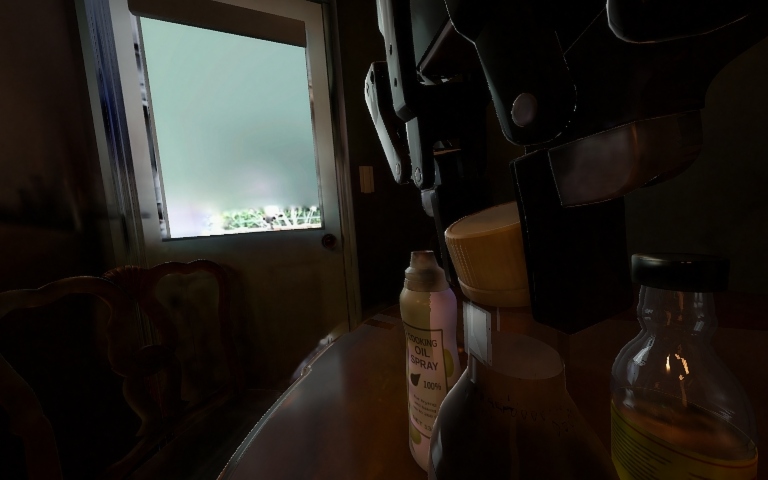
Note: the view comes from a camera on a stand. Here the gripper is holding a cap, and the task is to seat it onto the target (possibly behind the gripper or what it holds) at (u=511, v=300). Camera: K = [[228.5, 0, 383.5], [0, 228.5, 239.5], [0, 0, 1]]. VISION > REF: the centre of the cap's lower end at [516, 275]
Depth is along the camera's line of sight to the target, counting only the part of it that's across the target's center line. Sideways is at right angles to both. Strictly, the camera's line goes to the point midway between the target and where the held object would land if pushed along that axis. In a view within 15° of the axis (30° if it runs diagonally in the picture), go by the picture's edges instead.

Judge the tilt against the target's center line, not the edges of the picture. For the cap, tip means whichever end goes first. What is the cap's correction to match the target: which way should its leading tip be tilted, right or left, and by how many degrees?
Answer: Left, 12 degrees
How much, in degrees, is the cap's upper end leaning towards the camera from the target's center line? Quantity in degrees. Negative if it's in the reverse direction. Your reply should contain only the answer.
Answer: 14
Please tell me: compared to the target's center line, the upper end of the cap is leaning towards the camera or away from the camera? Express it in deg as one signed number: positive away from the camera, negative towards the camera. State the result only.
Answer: -14
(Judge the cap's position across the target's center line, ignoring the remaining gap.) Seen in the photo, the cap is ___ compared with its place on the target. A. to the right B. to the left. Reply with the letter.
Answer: A
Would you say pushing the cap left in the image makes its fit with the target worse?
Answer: No
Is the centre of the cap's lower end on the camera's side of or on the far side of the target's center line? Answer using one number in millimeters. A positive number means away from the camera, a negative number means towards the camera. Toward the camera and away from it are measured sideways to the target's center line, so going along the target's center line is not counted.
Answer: 2.4
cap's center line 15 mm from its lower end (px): [503, 230]
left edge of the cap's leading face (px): [462, 282]
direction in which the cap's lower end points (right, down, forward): [0.37, 0.92, 0.17]
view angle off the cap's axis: 63 degrees
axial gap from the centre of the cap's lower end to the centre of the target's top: 7.0 mm
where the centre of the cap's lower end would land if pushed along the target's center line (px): [517, 298]
